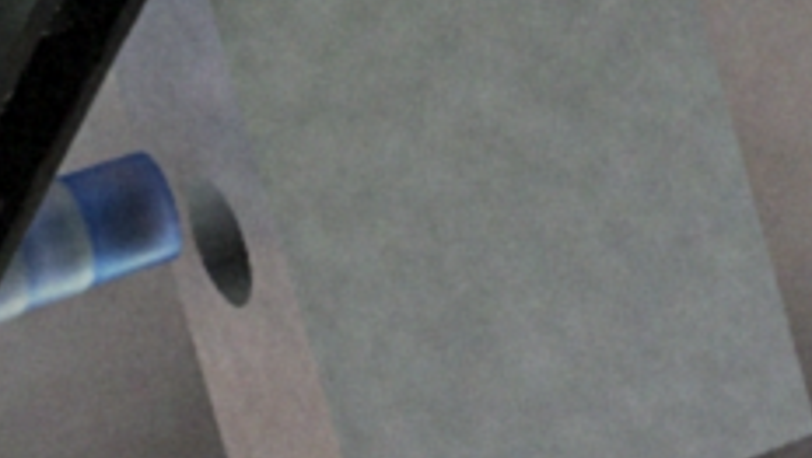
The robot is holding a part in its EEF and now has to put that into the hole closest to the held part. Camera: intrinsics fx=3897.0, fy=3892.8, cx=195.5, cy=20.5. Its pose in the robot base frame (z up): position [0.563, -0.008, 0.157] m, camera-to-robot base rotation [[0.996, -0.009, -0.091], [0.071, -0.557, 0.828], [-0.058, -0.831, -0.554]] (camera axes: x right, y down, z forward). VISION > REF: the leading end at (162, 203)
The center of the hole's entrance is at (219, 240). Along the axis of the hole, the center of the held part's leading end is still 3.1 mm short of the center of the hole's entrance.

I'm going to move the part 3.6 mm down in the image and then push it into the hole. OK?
Yes. It's already straight, so go ahead.
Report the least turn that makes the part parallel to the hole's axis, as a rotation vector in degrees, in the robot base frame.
[1, -2, 0]
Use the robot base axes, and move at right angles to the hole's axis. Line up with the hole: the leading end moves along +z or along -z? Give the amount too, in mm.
-z, 3.1 mm
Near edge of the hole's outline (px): (242, 233)
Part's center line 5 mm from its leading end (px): (93, 225)
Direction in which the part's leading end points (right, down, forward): [0.89, -0.27, 0.37]
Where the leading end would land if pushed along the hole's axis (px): (203, 189)
